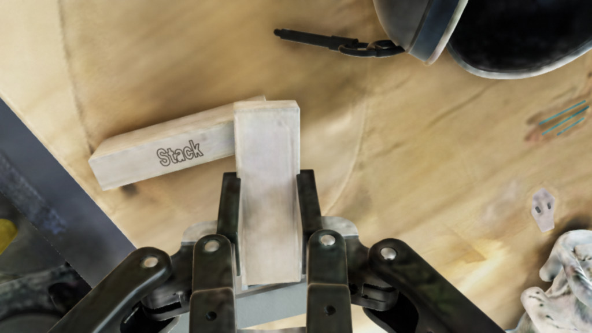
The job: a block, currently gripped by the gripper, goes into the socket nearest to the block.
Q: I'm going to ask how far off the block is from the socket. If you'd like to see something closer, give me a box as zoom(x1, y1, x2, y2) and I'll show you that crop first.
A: zoom(80, 23, 390, 333)
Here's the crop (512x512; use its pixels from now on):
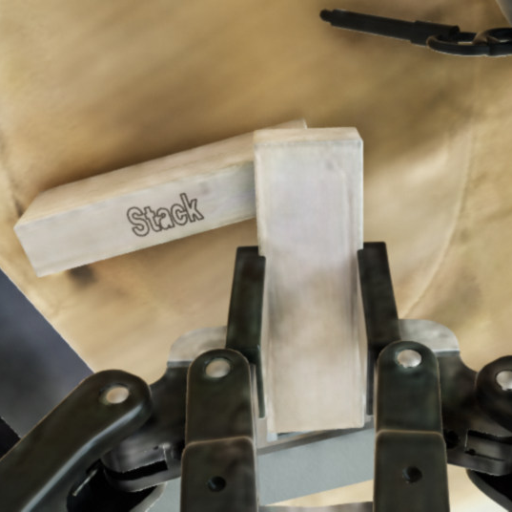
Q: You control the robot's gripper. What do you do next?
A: Swing the block's tail end 13° left and 3° closer to the camera, pivoting on its leading end. Move the block 8.6 mm farther from the camera. Then slide it straight in.
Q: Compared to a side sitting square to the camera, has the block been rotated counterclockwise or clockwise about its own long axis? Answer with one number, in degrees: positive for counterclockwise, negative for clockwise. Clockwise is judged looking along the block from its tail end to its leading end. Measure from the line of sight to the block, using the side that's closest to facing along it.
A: 3
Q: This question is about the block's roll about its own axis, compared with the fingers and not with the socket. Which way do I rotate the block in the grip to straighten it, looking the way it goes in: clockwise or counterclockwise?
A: clockwise
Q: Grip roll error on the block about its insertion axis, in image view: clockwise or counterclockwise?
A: counterclockwise
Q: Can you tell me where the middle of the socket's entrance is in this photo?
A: (312, 412)
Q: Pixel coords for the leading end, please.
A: (314, 415)
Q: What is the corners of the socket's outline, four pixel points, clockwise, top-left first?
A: (267, 405), (354, 384), (360, 419), (266, 442)
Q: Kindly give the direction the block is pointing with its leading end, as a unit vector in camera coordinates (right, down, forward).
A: [0.01, 0.94, 0.34]
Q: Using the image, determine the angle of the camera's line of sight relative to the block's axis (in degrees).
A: 57
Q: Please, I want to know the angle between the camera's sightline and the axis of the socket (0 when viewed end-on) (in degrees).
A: 54
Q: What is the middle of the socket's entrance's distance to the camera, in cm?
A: 22.3 cm
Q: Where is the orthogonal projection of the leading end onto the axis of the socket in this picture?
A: (307, 397)
